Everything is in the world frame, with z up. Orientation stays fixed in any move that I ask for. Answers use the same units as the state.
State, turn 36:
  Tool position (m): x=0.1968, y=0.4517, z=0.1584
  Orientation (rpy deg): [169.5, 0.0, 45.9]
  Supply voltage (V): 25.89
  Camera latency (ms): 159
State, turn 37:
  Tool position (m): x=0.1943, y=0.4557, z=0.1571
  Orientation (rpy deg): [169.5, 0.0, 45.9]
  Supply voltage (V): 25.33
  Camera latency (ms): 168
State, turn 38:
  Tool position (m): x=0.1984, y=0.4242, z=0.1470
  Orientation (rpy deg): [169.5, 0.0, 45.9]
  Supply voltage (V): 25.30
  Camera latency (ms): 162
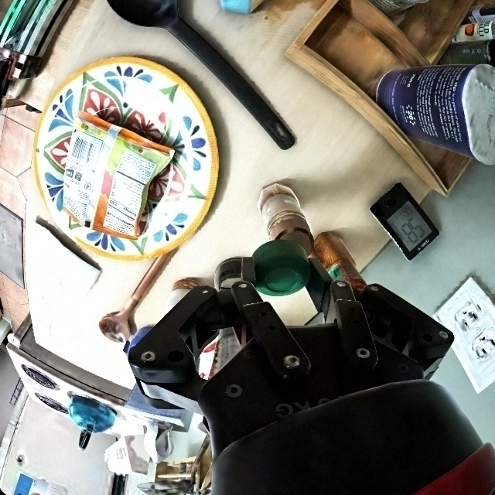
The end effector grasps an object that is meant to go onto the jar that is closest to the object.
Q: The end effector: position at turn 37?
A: x=0.1943, y=0.4557, z=0.1571

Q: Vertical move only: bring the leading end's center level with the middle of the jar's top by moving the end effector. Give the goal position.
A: x=0.1984, y=0.4242, z=0.1208

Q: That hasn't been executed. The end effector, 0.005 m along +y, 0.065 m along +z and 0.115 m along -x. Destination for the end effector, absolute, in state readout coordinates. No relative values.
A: x=0.0834, y=0.4292, z=0.2120
